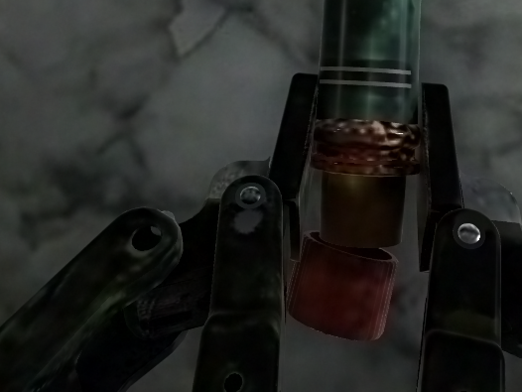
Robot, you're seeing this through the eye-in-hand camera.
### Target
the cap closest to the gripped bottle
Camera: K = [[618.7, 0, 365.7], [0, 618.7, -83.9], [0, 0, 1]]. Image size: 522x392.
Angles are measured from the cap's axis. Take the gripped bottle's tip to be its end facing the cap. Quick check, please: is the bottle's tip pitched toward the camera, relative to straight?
No

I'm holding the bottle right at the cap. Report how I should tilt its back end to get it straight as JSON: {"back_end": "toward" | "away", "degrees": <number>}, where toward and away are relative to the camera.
{"back_end": "away", "degrees": 3}

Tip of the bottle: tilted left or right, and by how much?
Right by 12°

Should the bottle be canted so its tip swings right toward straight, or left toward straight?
Left

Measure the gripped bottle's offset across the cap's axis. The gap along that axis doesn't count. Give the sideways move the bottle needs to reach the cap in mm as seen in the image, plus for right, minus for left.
-1.9 mm

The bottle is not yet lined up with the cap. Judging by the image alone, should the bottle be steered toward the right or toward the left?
Toward the left

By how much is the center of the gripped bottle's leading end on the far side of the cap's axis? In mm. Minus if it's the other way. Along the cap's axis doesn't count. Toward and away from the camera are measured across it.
-4.7
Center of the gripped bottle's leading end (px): [360, 239]
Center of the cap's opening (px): [350, 245]
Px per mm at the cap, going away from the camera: 0.8
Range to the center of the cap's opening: 16.6 cm
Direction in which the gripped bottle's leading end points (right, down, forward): [-0.05, 0.96, -0.28]
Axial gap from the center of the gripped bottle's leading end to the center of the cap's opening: 2.7 mm
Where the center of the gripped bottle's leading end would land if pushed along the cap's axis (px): [357, 251]
